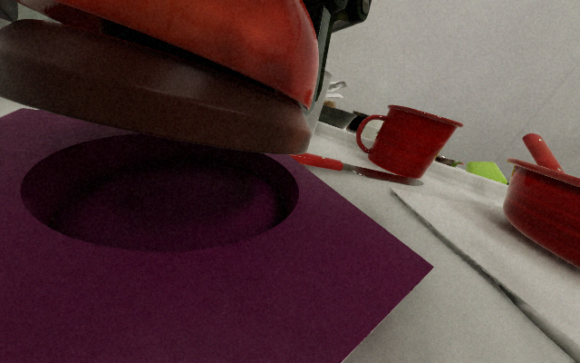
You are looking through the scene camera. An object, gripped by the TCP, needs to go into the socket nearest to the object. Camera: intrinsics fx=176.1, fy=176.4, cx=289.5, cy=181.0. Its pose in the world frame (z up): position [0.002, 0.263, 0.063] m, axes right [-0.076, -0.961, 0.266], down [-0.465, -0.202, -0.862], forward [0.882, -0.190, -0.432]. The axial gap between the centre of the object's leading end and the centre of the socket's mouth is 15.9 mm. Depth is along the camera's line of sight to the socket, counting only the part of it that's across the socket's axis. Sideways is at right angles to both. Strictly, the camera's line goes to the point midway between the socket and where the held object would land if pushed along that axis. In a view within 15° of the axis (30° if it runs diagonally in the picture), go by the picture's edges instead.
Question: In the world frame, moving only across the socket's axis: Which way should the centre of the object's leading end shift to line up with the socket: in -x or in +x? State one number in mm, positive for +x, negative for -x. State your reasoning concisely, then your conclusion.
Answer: Move right ≈ 1.0 mm, along [0.31, -0.95, 0.00]
Move away from the camera ≈ 0.2 mm, along [0.95, 0.31, 0.00]
x: 1.0 × 0.31 + 0.2 × 0.95 = 0.5 mm
Answer: 0.5

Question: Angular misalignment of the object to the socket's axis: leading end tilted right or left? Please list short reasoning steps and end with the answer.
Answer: Leading end at [200, 124]
30 mm back along its center line: [211, 14]
If it were straight, that would be at [206, 5]
The difference has a component of 6.1 px right
At about 4.52 px/mm, that's 6.1 / 4.52 = 1.3 mm
Its upper end leans asin(1.3 / 30) = 2° that way, so its leading end points left
Answer: Left

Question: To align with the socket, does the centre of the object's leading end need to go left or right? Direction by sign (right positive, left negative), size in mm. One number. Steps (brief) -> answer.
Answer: Leading end at [200, 124], socket at [201, 167]
Gap along the axis ≈ 15.9 mm
Pushed straight in, it lands at [198, 167]
Its miss has a component of 3.0 px left
Scale that way ≈ 3.06 px/mm
Offset = 3.0 / 3.06 = 1.0 mm
Answer: 1.0

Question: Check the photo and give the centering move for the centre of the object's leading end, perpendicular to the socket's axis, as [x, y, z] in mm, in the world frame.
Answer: [0.5, -0.9, 0.0]

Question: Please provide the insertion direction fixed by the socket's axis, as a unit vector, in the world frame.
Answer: [0.00, 0.00, -1.00]

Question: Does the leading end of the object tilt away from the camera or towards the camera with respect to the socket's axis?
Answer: Towards

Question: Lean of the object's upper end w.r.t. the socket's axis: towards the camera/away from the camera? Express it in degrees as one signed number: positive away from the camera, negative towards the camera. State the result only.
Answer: 9
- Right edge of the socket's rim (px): [291, 174]
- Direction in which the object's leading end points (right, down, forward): [-0.24, 0.93, 0.28]
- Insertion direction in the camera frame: [-0.27, 0.86, 0.43]
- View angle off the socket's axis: 64°
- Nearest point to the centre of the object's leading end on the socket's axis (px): [204, 124]
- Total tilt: 9°
